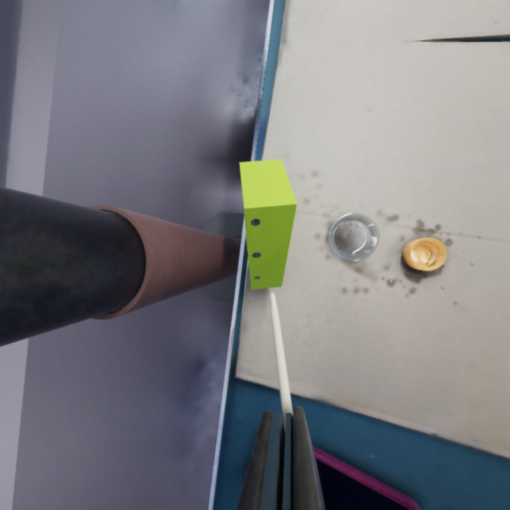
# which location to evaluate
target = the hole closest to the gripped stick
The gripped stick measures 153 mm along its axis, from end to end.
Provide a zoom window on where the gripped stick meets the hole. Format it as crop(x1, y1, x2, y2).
crop(200, 230, 320, 350)
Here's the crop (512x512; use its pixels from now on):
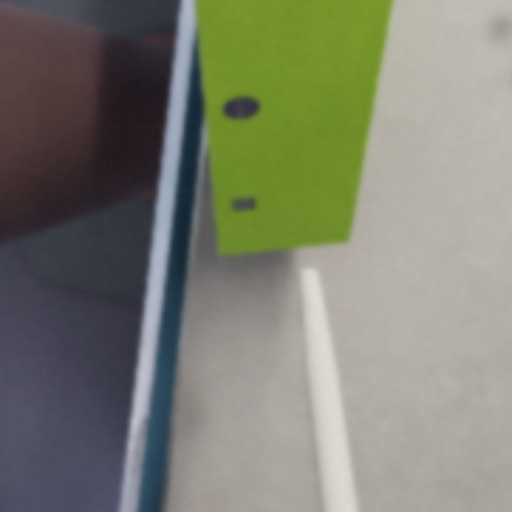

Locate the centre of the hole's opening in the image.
(241, 108)

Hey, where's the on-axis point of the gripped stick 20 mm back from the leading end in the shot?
(322, 384)

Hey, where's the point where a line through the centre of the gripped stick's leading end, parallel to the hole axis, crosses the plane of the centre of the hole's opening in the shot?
(284, 132)

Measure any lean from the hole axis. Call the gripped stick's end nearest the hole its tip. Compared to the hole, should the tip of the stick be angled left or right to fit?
Left.

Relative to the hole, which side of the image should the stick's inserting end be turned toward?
Left

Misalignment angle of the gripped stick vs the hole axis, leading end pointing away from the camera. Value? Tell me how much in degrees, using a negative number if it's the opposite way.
13

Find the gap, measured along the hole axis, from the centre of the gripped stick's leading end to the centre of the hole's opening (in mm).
27.7

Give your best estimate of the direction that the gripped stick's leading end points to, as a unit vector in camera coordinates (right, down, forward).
[-0.04, -0.65, 0.76]

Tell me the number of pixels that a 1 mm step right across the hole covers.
5.8

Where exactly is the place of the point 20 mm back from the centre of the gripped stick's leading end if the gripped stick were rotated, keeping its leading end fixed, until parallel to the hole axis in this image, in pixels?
(328, 397)

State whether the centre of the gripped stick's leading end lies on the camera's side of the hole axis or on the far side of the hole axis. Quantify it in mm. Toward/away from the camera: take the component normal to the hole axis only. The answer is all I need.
9.3 mm to the far side

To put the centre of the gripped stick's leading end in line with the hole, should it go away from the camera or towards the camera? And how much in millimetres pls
9.3 mm towards

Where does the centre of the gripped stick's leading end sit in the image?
(307, 272)
